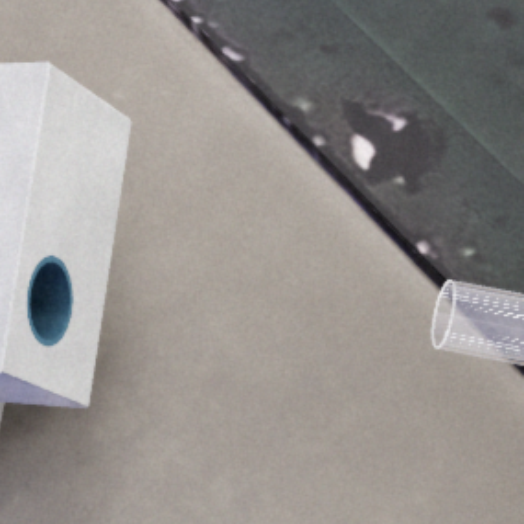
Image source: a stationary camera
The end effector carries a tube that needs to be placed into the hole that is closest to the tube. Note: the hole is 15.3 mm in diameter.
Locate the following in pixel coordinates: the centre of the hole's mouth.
(50, 301)

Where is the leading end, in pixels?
(442, 314)

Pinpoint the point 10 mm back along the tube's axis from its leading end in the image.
(500, 325)

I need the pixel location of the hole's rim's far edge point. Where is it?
(69, 302)

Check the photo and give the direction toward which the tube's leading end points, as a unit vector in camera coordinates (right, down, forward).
[-0.86, -0.19, 0.48]

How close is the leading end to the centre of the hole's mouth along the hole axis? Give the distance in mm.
78.2 mm

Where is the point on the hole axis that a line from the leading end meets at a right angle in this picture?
(443, 317)

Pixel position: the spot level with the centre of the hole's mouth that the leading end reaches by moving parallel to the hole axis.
(49, 298)

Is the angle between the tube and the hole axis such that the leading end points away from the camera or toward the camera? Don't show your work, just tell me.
toward

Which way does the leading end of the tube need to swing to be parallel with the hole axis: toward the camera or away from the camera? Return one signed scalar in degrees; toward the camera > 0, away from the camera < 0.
-5

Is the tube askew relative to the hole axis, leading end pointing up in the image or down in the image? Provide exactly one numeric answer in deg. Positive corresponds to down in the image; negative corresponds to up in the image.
-9
